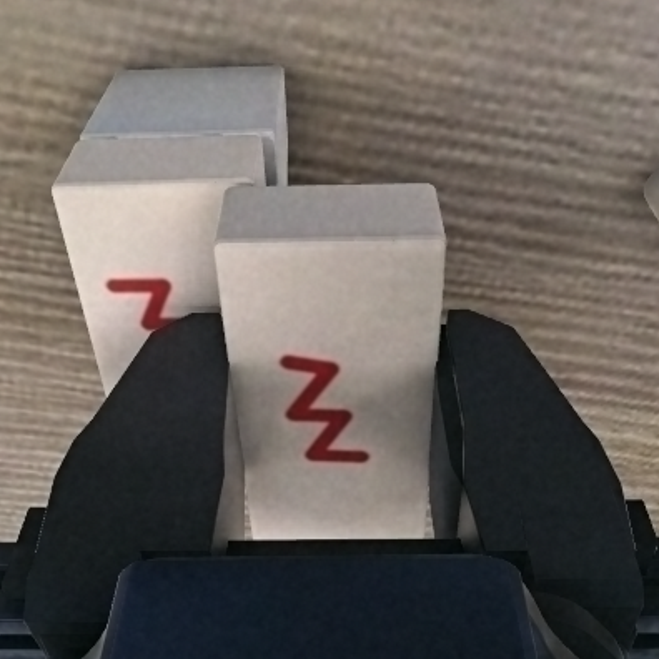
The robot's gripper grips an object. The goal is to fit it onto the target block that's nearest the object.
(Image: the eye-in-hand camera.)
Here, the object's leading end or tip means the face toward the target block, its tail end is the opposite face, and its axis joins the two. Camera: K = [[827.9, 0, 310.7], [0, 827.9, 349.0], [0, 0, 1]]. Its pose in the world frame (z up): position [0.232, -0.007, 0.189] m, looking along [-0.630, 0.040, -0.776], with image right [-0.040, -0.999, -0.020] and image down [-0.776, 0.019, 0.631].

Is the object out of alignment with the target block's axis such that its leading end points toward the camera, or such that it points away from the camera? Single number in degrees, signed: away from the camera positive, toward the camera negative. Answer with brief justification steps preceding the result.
If it were straight, the object would be seen about 39° from end-on
It's seen about 39° from end-on
Its tail end leans 39 - 39 = 0°
Answer: 0
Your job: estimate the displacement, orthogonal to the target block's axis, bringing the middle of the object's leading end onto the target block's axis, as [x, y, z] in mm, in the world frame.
[0.3, 24.4, 0.0]
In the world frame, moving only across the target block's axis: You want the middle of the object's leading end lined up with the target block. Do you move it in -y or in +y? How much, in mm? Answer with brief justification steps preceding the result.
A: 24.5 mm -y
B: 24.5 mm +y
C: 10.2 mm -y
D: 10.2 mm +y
Move right ≈ -24.1 mm, along [-0.17, -0.99, 0.00]
Move away from the camera ≈ 3.8 mm, along [-0.99, 0.17, 0.00]
y: -24.1 × -0.99 + 3.8 × 0.17 = 24.5 mm
Answer: B
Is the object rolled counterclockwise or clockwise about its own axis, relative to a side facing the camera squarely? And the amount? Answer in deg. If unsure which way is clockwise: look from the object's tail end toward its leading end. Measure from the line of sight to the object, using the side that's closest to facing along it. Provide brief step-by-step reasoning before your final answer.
Across its leading end, its midline runs from (242, 354) to (425, 351)
Square to the camera, that would run from (242, 353) to (425, 352)
So it's rolled about 1° counterclockwise
Answer: counterclockwise, 1°
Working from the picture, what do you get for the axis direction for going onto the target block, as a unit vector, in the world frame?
[0.00, 0.00, -1.00]
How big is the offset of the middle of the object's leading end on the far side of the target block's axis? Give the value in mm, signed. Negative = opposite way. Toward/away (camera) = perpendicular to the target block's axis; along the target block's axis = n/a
-3.8
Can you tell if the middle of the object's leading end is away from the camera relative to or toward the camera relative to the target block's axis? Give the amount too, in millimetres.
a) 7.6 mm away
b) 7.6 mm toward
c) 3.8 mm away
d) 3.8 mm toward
d
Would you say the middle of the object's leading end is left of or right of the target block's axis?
right
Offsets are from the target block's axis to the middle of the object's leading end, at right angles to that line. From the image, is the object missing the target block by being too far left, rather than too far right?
No
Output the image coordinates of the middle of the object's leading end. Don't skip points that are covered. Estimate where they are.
(333, 352)
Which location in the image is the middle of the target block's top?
(181, 351)
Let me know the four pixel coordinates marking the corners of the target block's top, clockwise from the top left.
(45, 183), (257, 178), (284, 478), (125, 480)
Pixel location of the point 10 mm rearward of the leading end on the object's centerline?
(333, 394)
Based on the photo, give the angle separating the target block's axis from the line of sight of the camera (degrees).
40°
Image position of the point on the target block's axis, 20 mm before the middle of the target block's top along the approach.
(161, 440)
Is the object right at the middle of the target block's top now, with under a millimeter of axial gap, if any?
yes
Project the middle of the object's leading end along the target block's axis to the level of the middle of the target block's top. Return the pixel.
(333, 350)
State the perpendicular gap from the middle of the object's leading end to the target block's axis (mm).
24.4 mm
